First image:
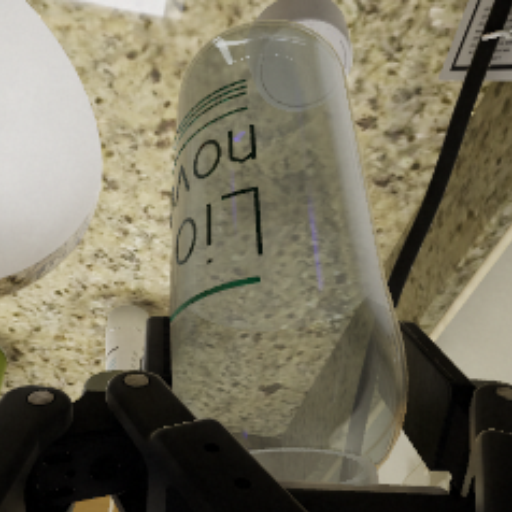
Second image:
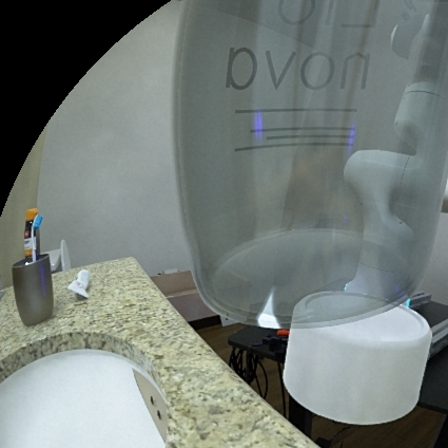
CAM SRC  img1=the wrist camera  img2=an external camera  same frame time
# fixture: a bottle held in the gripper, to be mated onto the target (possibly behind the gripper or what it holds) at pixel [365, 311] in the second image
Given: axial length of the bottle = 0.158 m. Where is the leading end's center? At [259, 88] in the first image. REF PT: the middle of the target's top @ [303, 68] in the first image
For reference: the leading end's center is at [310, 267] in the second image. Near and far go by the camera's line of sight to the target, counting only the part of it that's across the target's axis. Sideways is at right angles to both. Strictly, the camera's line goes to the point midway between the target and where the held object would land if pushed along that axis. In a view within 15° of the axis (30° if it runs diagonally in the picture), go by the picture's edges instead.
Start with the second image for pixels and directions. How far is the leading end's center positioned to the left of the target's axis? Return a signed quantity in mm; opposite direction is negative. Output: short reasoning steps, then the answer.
Leading end at [310, 267], target at [365, 311]
Gap along the axis ≈ 7.4 mm
Pushed straight on, it lands at [306, 295]
Its miss has a component of 60.6 px to the left
Scale that way ≈ 4.06 px/mm
Offset = 60.6 / 4.06 = 14.9 mm
Answer: 14.9
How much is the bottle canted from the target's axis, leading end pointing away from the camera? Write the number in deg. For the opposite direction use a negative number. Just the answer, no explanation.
13
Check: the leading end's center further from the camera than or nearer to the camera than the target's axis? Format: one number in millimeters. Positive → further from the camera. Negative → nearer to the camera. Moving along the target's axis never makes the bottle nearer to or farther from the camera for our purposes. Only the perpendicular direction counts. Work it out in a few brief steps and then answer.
The second image: leading end at [310, 267], target at [365, 311]
The first image: leading end at [259, 88], target at [303, 68]
Let g be the gap along the axis, d the offset away from the second image's camera, and s the offset to the right in the second image
s ≈ -14.9 mm
In the second image it looks 8.0 mm out along the axis: 0.95 g + 0.32 d + 0.04 s = 8.0
In the first image it looks 0.5 mm out along the axis: 0.43 g - 0.9 d - 0.11 s = 0.5
Solving: g = 7.4 mm, d = 4.8 mm
Answer: 4.8
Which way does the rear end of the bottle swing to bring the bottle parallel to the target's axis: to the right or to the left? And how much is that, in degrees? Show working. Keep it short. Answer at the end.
Leading end at [310, 267]
50 mm back along its center line: [323, 54]
If it were straight, that would be at [358, 73]
The difference has a component of 31.8 px to the left
At about 4.56 px/mm, that's 31.8 / 4.56 = 7.0 mm
Its rear end leans asin(7.0 / 50) = 8° that way, so its leading end points to the right
Answer: 8° right
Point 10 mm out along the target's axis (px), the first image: [307, 80]
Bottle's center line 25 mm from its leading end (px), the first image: [263, 141]
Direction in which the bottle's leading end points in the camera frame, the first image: [0.05, -0.87, 0.49]
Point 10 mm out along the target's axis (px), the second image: [374, 270]
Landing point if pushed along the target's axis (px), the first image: [257, 78]
